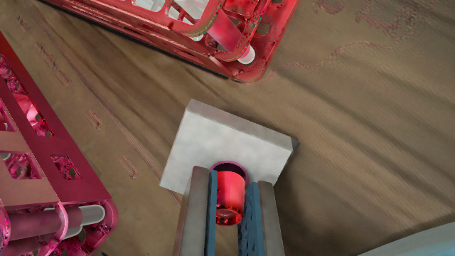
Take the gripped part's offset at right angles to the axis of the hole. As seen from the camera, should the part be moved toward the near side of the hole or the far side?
far
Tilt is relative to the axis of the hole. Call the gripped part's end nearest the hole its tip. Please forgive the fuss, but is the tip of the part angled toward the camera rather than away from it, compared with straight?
Yes
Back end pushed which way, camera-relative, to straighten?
Toward the camera.
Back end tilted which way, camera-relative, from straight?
Away from the camera.
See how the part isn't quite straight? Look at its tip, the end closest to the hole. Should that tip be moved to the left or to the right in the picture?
Right
